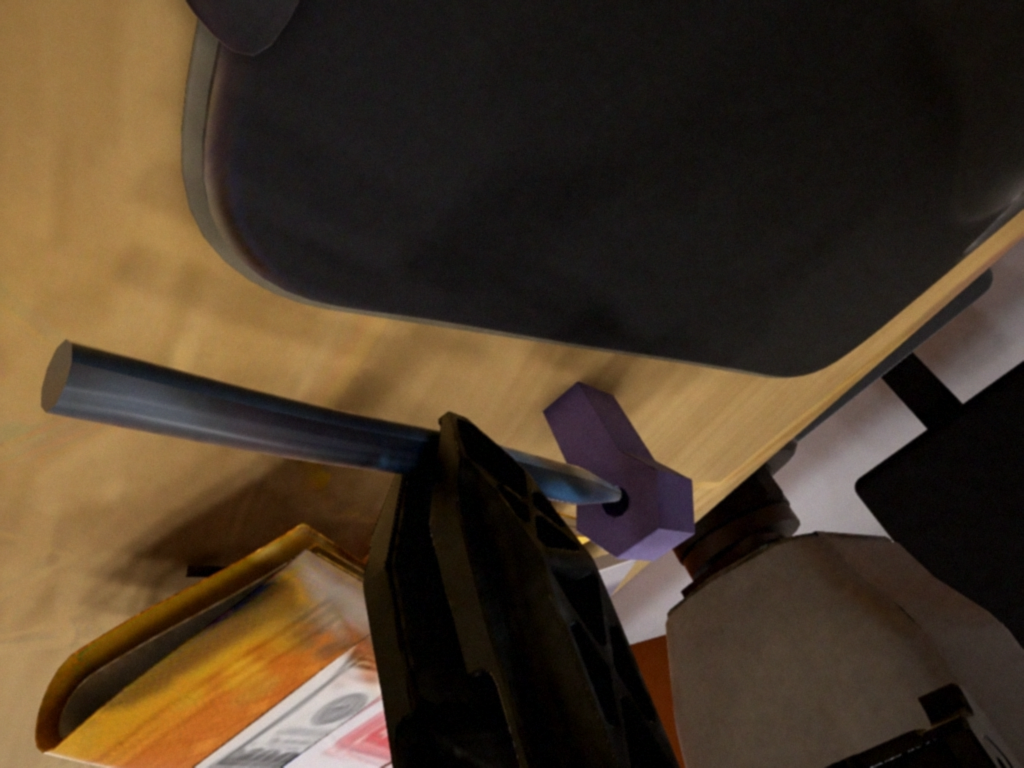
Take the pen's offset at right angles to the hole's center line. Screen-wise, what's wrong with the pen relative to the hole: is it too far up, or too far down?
It's too far up on the screen.

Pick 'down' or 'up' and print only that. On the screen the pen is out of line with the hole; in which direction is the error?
up

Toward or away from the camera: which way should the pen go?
Away from the camera

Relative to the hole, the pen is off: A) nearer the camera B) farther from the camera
A

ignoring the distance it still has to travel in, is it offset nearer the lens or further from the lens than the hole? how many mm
nearer the lens, 4.7 mm
